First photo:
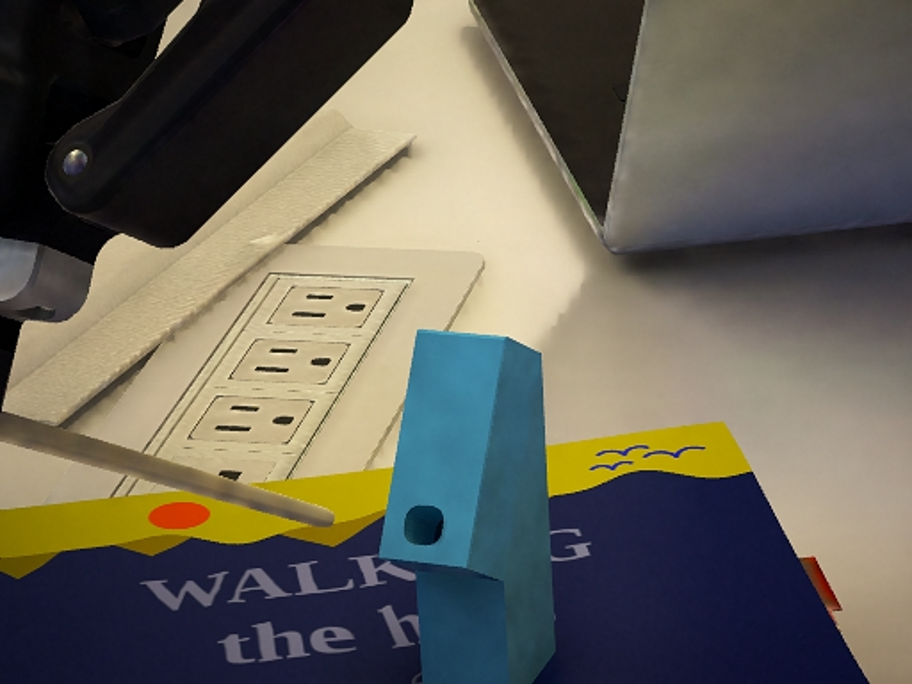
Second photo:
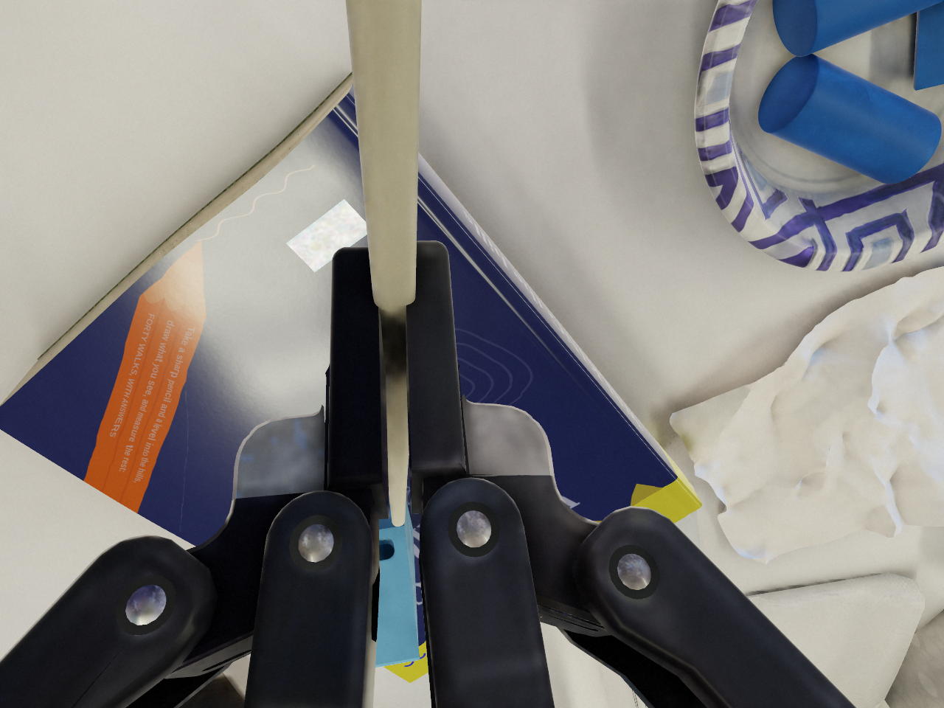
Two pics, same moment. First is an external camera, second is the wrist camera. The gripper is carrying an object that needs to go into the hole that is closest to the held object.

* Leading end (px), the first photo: (327, 519)
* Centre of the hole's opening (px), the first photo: (423, 525)
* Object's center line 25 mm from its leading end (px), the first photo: (261, 500)
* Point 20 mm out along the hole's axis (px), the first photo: (376, 507)
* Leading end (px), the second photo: (398, 522)
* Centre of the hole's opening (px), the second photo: (382, 549)
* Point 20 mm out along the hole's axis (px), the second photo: (380, 539)
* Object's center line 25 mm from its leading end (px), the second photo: (397, 503)
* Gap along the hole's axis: 26.1 mm
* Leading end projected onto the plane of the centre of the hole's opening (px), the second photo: (399, 535)
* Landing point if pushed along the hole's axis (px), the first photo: (390, 541)
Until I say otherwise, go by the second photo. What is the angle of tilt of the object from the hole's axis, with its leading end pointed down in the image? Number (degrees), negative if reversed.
2
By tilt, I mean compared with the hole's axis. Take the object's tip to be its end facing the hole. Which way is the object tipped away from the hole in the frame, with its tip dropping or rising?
dropping
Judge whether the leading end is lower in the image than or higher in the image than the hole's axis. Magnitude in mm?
4.9 mm higher
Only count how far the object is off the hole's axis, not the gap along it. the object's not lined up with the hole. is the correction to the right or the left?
to the left
